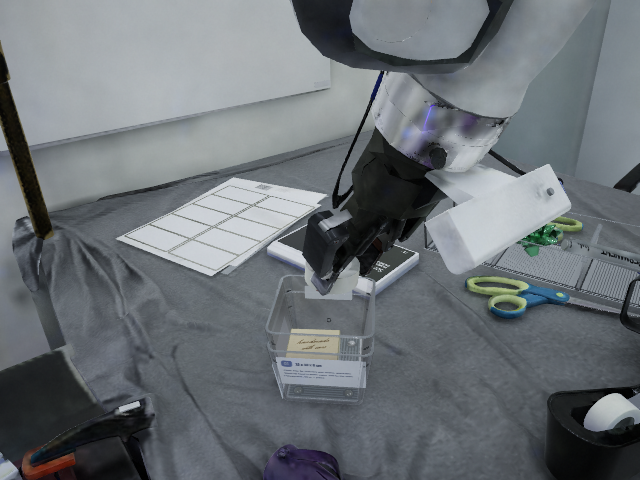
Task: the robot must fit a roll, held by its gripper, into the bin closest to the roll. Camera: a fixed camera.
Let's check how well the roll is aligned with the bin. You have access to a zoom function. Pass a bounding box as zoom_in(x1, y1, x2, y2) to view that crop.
zoom_in(230, 190, 440, 400)
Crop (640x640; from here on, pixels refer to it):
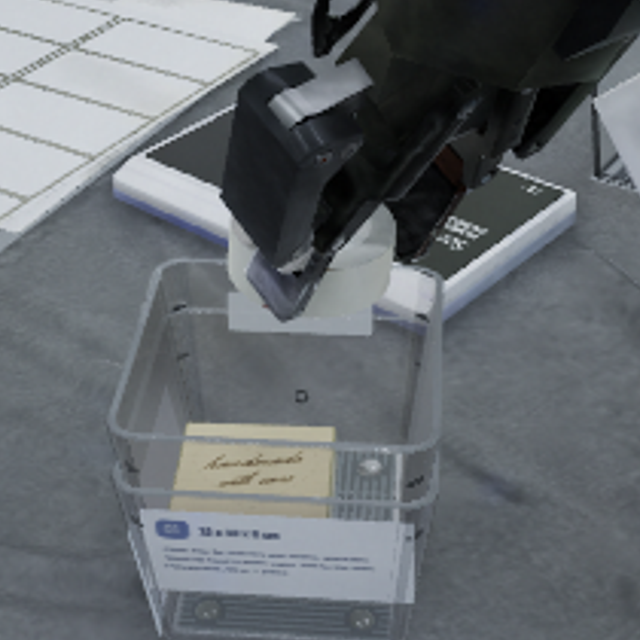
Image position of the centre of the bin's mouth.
(285, 345)
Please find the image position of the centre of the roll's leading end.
(309, 269)
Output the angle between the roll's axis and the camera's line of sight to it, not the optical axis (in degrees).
55 degrees
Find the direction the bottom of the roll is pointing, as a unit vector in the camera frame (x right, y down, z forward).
[-0.06, 0.85, 0.52]
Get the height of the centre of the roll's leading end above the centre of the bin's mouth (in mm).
16.1 mm
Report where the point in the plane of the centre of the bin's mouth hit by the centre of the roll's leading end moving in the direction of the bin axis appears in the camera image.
(309, 310)
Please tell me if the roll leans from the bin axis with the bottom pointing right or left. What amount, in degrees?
Left, 5 degrees
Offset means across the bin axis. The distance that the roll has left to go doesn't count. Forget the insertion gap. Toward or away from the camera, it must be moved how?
Toward the camera
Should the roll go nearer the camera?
Yes
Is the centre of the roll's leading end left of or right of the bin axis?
Right
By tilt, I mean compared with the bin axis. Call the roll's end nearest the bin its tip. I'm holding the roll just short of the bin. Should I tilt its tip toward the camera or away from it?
Toward the camera.
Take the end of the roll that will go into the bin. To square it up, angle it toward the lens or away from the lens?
Toward the lens
